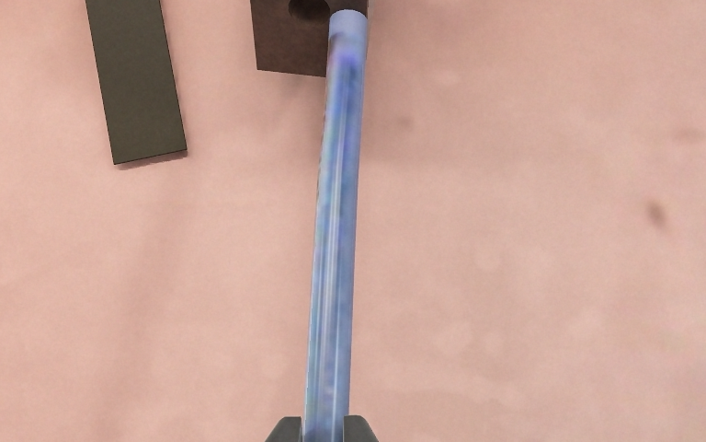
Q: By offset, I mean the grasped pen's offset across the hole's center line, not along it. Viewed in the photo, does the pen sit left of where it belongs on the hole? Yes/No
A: No
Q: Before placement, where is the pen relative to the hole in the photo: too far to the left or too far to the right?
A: It's too far to the right.
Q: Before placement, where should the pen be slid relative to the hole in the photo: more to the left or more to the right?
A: It should be slid more to the left.
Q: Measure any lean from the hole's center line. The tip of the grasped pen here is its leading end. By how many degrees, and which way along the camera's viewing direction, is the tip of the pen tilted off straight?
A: 12.6° toward the camera
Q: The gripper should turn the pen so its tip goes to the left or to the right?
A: So the tip goes to the right.
